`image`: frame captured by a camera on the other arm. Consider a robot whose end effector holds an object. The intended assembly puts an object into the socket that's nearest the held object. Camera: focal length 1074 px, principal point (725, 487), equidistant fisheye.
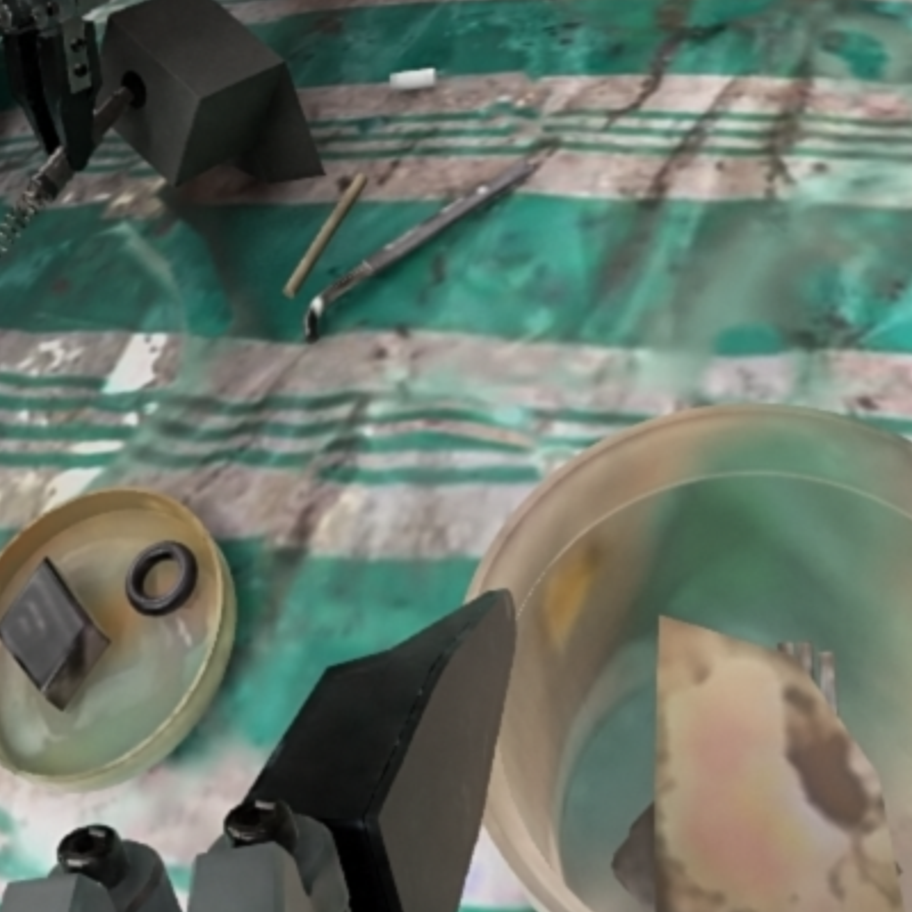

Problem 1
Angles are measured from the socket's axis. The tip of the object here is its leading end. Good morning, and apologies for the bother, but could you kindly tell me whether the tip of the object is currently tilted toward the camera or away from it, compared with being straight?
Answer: Toward
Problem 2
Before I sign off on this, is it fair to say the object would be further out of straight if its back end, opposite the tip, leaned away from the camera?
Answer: Yes
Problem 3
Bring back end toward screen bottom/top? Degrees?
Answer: Toward screen top, 22°
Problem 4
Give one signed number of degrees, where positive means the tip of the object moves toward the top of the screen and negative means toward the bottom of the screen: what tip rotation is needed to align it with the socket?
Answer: -22
